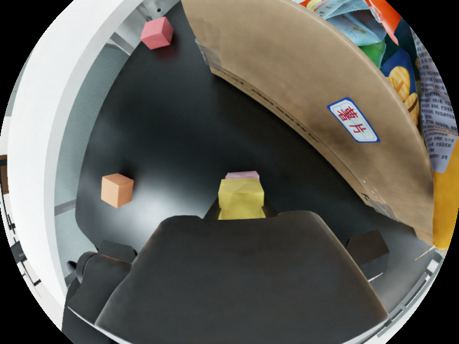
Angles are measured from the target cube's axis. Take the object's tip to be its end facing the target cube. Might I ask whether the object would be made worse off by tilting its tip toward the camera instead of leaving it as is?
Yes
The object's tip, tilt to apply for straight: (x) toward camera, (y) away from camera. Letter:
y
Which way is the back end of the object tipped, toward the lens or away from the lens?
Away from the lens
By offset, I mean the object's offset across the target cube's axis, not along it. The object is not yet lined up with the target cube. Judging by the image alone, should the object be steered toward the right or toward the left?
Toward the right
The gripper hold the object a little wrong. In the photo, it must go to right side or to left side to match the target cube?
Right side
